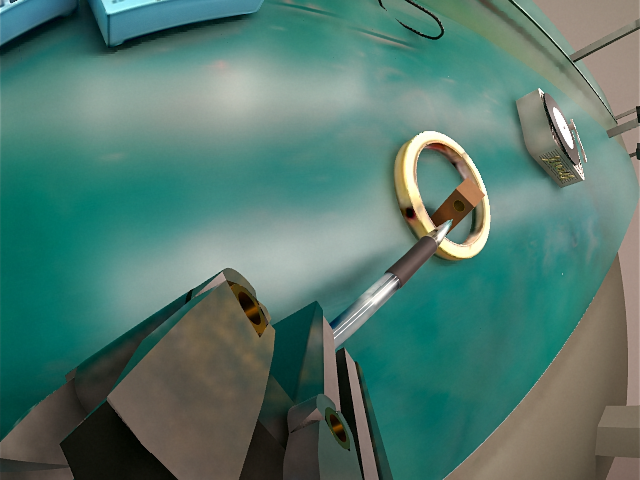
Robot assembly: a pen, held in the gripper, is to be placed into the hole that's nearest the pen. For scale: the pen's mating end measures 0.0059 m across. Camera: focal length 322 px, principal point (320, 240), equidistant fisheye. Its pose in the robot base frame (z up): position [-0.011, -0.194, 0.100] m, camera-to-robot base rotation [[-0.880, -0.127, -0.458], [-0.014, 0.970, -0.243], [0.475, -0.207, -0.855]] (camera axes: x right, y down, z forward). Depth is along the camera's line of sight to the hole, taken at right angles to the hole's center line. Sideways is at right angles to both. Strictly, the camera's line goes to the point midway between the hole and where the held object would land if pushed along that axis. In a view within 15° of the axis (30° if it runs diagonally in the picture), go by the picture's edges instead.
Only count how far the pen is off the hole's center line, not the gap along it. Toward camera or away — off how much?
8 mm toward the camera.
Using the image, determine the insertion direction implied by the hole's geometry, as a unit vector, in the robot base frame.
[-0.80, -0.61, 0.00]
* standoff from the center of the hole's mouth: 24 mm
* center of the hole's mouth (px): (459, 205)
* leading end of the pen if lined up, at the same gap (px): (440, 224)
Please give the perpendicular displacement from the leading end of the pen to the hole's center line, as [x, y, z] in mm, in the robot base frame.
[-0.3, 0.4, -8.8]
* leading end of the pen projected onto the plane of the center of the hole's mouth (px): (470, 201)
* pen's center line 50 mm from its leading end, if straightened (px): (400, 272)
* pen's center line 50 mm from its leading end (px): (401, 271)
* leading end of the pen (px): (452, 219)
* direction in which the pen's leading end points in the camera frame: [0.70, -0.48, 0.53]
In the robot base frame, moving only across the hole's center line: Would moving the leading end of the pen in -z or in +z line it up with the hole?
-z
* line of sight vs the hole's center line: 36.1°
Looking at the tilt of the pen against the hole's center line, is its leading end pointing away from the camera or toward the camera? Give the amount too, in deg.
away, 0.9°
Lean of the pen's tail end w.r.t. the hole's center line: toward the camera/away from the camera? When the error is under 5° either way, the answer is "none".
none
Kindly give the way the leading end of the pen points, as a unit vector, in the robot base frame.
[-0.80, -0.60, -0.02]
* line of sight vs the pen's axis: 37.7°
